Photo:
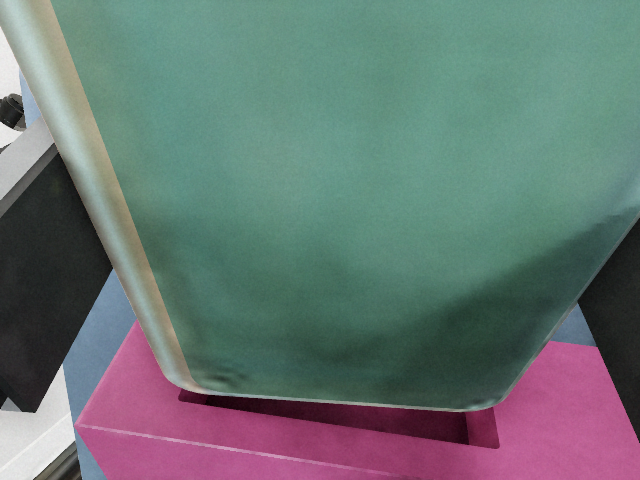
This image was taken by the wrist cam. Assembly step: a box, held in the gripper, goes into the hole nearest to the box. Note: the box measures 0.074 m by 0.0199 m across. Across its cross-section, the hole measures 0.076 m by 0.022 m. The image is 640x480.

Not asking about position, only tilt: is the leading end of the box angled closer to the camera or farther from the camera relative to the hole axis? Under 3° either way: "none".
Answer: Farther

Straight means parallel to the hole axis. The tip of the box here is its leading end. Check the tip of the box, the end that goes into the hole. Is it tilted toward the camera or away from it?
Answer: Away from it

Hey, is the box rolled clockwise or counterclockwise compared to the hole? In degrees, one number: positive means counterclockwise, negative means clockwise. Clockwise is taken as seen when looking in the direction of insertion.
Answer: 4.6

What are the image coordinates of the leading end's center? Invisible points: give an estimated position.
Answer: [332, 364]

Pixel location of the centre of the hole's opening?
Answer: [338, 383]

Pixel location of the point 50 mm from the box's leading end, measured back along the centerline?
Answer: [347, 212]

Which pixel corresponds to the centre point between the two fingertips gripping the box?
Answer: [349, 172]

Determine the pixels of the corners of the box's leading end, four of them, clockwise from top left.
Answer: [208, 321], [461, 338], [475, 415], [188, 394]

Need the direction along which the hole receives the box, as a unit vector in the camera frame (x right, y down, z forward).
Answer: [-0.04, 0.77, 0.64]

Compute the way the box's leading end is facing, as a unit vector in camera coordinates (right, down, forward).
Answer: [-0.03, 0.69, 0.72]

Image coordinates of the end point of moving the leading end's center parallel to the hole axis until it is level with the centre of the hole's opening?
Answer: [331, 380]

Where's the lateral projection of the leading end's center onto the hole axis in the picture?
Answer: [340, 367]
